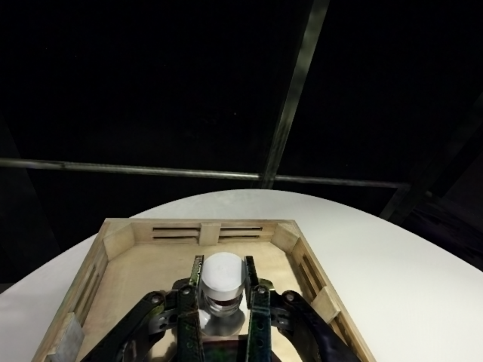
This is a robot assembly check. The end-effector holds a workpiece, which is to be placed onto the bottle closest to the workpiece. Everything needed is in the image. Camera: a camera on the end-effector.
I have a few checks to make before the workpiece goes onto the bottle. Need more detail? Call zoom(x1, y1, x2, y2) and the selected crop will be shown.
zoom(190, 250, 290, 350)
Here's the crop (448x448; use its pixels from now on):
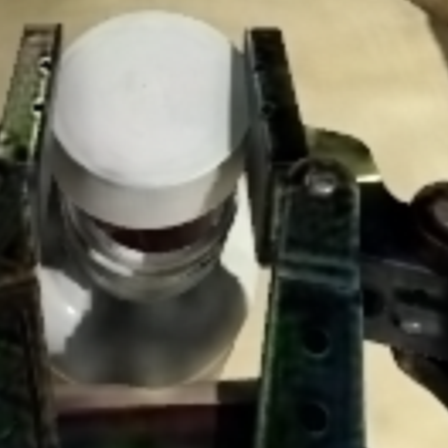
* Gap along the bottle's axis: 13.3 mm
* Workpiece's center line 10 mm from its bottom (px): (151, 94)

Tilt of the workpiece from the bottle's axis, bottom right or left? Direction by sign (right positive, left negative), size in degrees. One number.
8
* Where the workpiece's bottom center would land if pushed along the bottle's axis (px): (139, 167)
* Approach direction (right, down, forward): [-0.20, 0.83, 0.52]
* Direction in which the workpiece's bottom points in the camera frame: [-0.08, 0.89, 0.44]
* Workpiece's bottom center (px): (149, 130)
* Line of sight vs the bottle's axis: 30°

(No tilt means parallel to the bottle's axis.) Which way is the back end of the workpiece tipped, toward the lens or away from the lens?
Away from the lens

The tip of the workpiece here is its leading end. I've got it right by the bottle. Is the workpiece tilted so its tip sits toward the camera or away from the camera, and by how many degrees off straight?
Tip toward the camera, 4°
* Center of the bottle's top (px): (154, 170)
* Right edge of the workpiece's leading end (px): (250, 150)

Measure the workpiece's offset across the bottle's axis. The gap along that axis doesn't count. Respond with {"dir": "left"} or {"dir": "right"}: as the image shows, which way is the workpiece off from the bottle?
{"dir": "left"}
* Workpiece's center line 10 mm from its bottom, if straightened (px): (157, 99)
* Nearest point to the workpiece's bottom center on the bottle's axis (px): (164, 132)
